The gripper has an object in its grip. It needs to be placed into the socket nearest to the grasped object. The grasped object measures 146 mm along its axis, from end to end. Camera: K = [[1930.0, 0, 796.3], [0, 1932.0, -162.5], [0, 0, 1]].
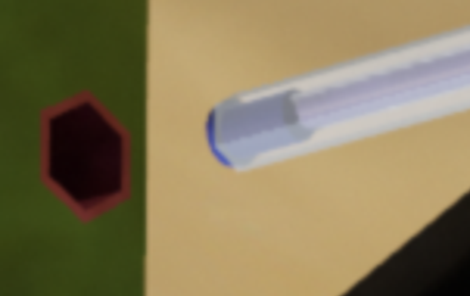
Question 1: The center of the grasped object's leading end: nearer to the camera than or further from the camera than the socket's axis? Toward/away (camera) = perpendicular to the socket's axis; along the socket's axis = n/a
further
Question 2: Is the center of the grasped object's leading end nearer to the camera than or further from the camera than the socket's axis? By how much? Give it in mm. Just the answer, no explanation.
further, 1.8 mm
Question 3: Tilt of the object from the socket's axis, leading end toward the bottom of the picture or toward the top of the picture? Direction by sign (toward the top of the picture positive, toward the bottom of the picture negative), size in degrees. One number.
-1
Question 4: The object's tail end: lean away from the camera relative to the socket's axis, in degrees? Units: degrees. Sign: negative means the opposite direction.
0
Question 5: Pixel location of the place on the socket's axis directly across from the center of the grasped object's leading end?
[210, 122]
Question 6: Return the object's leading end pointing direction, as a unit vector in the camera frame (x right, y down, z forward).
[-0.90, 0.28, 0.33]
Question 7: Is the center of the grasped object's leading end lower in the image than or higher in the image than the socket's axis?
lower
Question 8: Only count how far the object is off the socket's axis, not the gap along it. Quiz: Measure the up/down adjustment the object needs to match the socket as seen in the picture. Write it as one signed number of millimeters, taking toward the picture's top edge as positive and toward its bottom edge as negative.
+2.0 mm
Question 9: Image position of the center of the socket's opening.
[86, 155]
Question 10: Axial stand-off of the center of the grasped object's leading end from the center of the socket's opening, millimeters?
15.7 mm
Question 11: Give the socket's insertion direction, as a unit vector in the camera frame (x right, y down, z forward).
[-0.91, 0.26, 0.33]
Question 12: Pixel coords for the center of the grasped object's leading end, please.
[225, 139]
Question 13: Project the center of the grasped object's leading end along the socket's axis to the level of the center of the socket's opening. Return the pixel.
[102, 171]
